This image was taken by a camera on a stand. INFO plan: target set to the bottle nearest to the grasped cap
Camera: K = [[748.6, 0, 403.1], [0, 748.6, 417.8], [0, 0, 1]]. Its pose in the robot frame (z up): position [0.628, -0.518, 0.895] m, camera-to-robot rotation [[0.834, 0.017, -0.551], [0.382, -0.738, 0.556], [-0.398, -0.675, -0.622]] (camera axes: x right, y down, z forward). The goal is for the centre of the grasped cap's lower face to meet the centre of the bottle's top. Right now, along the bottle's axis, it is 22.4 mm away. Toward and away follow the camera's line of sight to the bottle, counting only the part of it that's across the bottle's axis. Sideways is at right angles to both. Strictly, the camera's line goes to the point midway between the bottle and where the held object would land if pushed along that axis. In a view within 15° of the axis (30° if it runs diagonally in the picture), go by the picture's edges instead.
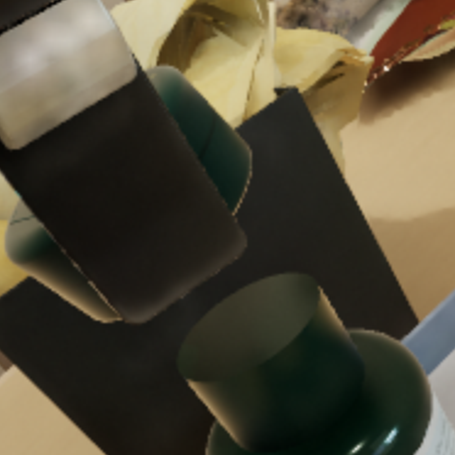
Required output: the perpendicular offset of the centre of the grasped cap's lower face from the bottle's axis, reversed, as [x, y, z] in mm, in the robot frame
[1.8, 0.7, 0.0]
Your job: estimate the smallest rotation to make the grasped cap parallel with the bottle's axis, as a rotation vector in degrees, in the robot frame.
[-12, 7, 0]
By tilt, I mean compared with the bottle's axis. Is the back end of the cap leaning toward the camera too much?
Yes
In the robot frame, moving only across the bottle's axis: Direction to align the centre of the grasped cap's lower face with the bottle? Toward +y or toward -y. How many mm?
0.7 mm +y
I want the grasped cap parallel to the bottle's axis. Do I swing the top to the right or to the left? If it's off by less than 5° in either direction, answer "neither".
Right
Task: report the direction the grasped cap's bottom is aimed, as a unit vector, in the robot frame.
[0.12, 0.21, -0.97]
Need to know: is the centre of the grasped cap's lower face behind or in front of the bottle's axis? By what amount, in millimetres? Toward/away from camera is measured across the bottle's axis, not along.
1.0 mm behind
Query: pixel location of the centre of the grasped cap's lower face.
[169, 230]
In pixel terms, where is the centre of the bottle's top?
[247, 324]
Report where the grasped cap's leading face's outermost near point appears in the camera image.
[196, 267]
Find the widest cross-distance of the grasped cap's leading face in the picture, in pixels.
232
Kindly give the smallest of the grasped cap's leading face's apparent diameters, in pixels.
80
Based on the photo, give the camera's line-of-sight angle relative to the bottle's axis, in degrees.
63.8
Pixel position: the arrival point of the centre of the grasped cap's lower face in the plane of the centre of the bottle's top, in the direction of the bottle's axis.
[239, 327]
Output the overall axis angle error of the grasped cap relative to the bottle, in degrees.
14.1
